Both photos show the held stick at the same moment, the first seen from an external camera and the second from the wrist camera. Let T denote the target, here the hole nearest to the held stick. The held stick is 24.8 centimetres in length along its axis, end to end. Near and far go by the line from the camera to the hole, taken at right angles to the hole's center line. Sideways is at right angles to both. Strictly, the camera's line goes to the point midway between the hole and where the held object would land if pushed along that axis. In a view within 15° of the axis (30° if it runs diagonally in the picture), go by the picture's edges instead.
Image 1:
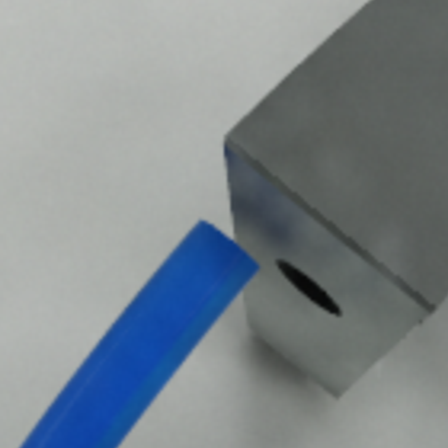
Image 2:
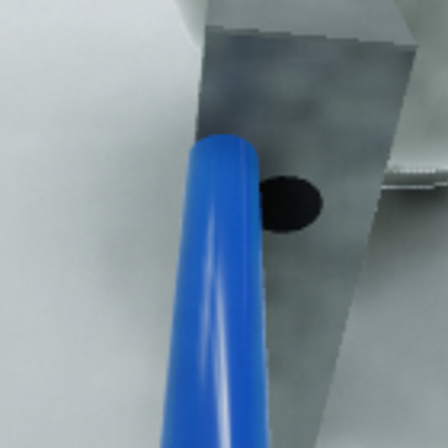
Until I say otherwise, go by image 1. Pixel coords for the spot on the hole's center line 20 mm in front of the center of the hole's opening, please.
(194, 426)

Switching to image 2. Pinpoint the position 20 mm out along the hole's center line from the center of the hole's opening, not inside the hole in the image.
(295, 326)

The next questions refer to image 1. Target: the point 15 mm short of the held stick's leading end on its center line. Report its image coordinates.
(136, 355)

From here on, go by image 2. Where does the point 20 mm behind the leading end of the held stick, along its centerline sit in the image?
(216, 295)

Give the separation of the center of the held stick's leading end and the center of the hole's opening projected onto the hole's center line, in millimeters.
3 mm

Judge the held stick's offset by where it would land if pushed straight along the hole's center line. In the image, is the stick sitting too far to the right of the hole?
No

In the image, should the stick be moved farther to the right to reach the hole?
Yes

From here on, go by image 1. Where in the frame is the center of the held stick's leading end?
(230, 242)

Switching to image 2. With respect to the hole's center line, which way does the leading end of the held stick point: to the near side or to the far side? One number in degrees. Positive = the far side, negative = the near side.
-4.8

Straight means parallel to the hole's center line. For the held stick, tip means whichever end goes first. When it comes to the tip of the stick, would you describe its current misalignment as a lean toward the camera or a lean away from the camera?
Toward

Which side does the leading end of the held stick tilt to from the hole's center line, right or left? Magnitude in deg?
Right, 0.8°

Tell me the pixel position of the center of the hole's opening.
(283, 205)

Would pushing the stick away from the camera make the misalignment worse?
No

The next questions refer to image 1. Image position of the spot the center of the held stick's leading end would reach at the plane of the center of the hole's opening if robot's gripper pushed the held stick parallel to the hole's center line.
(251, 219)

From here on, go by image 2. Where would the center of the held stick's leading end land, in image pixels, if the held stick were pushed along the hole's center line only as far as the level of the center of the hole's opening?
(223, 144)

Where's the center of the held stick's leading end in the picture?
(222, 160)

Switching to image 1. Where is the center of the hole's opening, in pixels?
(308, 288)
